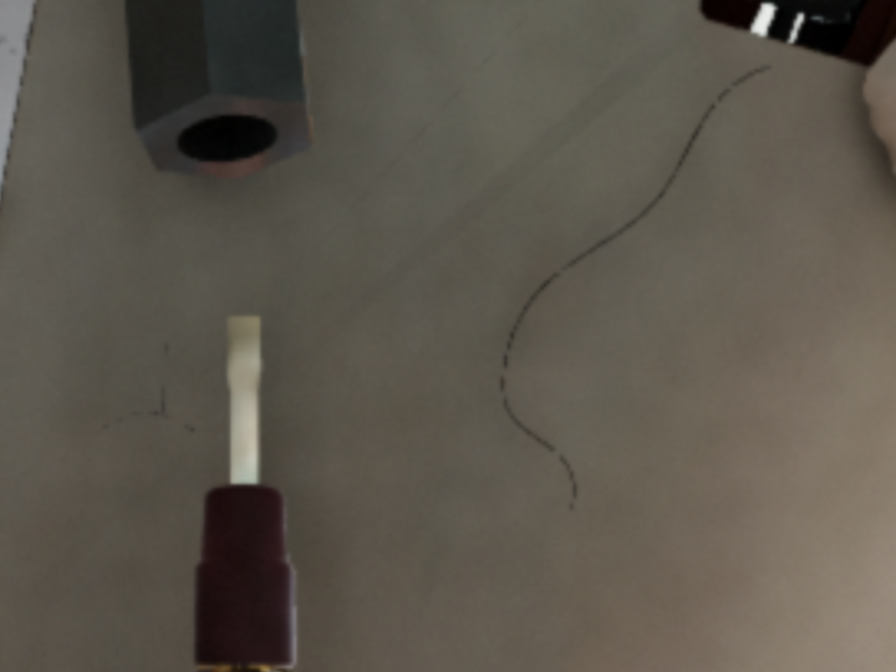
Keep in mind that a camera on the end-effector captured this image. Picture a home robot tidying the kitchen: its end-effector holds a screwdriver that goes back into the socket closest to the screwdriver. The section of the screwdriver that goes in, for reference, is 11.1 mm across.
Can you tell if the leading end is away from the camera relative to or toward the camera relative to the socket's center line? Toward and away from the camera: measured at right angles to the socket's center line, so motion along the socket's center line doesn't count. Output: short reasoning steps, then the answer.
Leading end at (244,317), socket at (226,139)
Gap along the axis ≈ 21.0 mm
Pushed straight in, it lands at (230,155)
Its miss has a component of 16.1 px away from the camera
Scale that way ≈ 3.69 px/mm
Offset = 16.1 / 3.69 = 4.4 mm
Answer: away
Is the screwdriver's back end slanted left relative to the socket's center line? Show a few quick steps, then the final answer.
Leading end at (244,317)
30 mm back along its center line: (244,560)
If it were straight, that would be at (265,564)
The difference has a component of 20.8 px left
At about 8.7 px/mm, that's 20.8 / 8.7 = 2.4 mm
Its back end leans asin(2.4 / 30) = 5° that way, so its leading end points right
Answer: yes
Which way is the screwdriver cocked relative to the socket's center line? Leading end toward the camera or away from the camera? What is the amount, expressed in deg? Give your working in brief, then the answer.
If it were straight, the screwdriver would be seen about 73° from end-on
It's seen about 66° from end-on
Its back end leans 73 - 66 = 7° toward the camera, so its leading end points away from the camera
Answer: away, 7 degrees
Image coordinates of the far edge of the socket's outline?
(228,161)
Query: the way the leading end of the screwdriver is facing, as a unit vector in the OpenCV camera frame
[0.01, -0.96, 0.28]
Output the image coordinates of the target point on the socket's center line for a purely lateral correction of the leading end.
(241,306)
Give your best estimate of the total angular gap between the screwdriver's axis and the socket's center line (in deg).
9 degrees
